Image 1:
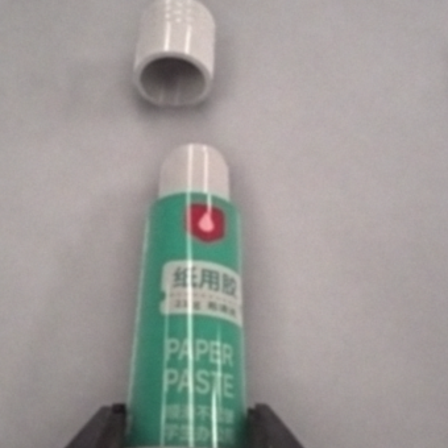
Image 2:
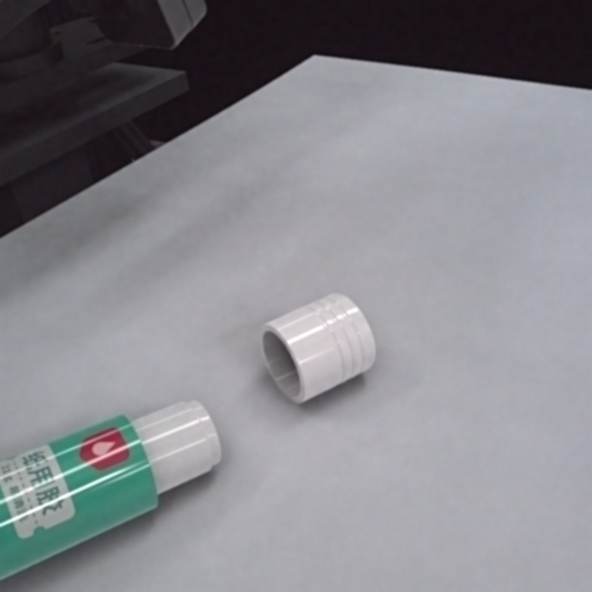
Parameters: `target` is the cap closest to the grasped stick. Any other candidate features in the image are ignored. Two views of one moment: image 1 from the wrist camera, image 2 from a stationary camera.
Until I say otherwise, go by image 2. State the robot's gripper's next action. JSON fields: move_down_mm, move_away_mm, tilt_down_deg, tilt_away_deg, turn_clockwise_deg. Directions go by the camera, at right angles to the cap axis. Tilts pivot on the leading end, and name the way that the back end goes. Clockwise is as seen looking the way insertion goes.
{"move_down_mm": -7.7, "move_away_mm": 4.4, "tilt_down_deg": 3, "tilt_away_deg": 5, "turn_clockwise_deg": 0}
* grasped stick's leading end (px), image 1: (195, 163)
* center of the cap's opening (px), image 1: (172, 82)
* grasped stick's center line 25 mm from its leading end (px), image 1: (192, 237)
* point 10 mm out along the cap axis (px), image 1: (170, 106)
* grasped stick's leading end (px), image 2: (205, 431)
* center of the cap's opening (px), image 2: (281, 364)
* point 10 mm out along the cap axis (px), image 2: (251, 378)
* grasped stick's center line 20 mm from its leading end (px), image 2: (134, 461)
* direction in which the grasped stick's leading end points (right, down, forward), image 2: [0.83, -0.28, 0.47]
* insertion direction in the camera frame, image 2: [0.84, -0.36, 0.40]
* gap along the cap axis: 29.1 mm
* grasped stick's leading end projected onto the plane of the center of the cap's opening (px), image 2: (297, 386)
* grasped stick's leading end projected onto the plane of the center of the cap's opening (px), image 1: (199, 88)

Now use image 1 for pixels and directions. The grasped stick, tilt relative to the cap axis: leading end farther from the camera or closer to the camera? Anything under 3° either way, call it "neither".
farther
